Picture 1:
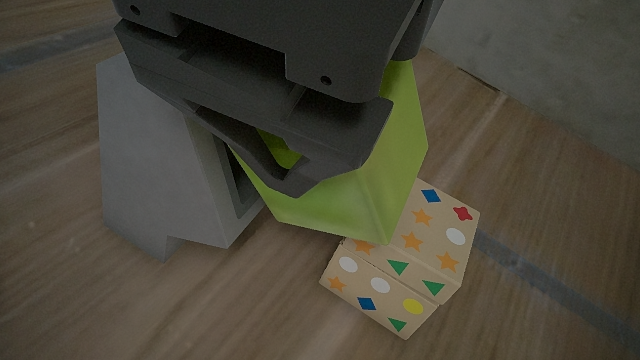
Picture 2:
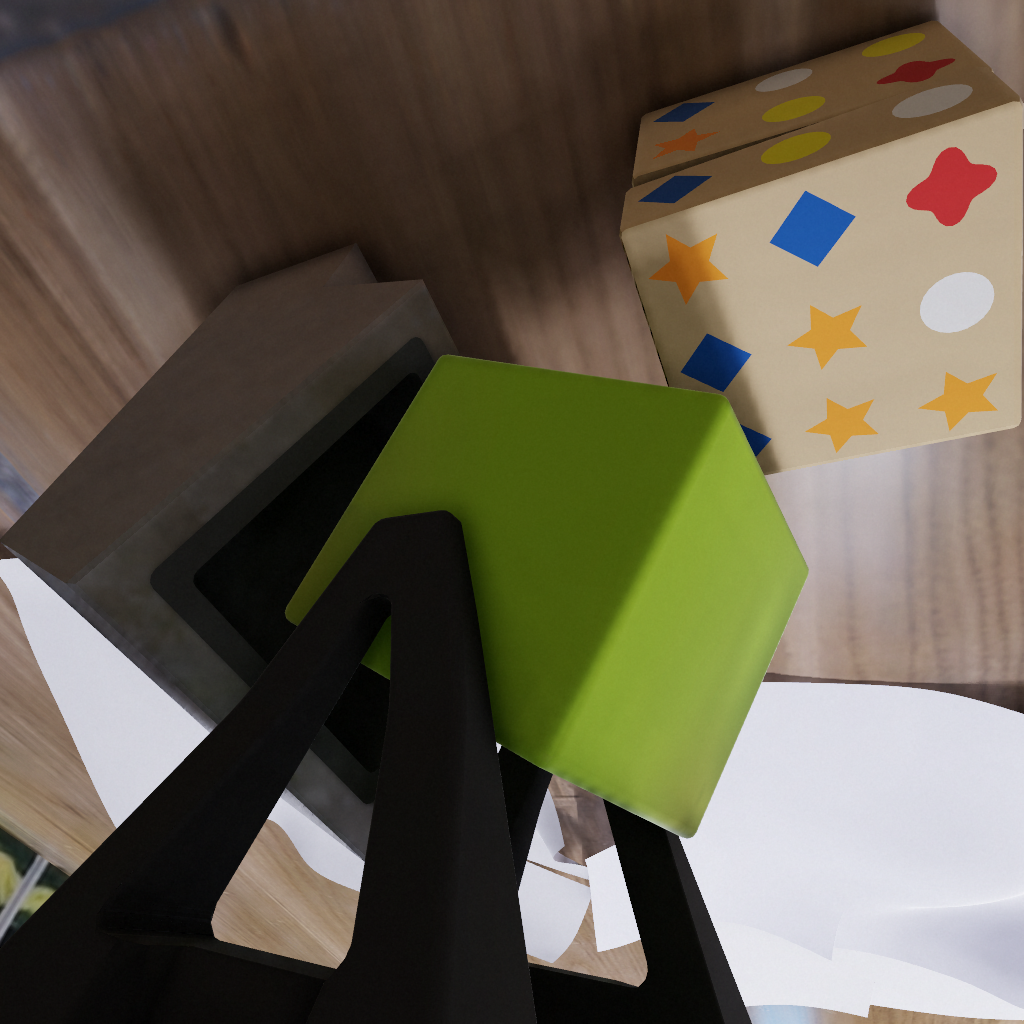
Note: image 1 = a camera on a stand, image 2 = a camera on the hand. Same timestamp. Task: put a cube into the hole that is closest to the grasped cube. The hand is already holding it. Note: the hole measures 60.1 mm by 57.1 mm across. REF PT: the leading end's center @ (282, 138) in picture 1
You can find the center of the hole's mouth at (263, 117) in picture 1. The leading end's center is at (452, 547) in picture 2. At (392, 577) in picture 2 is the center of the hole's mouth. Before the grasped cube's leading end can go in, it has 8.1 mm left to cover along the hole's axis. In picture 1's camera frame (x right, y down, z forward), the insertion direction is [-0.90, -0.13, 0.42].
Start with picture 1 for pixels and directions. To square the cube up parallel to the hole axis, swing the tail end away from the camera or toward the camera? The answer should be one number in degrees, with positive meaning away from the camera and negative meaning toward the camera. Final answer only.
5
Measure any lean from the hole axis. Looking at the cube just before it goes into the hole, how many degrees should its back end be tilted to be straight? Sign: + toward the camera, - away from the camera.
-5°
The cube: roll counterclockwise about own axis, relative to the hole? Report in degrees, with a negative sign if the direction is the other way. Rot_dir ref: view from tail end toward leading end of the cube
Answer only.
18
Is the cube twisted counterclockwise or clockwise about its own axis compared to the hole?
Counterclockwise
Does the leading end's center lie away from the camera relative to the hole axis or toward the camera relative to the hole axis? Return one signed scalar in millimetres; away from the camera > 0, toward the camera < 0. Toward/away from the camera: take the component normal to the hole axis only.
5.3
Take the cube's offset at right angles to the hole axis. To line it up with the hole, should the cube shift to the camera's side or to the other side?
the camera's side
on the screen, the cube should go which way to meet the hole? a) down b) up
b
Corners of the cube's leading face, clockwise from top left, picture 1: (289, 51), (325, 135), (276, 221), (224, 142)
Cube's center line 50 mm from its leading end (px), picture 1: (383, 150)
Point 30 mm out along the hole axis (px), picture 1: (322, 121)
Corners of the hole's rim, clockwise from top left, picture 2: (188, 578), (414, 368), (528, 576), (372, 776)
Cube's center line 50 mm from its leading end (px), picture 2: (671, 631)
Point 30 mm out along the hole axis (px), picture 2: (501, 613)
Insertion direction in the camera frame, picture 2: [-0.73, -0.15, 0.67]
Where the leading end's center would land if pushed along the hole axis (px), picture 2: (425, 540)
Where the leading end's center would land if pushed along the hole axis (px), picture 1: (267, 137)
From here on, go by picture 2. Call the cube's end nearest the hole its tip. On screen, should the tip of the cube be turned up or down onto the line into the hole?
down
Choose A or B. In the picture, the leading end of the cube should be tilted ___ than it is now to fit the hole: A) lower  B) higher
A
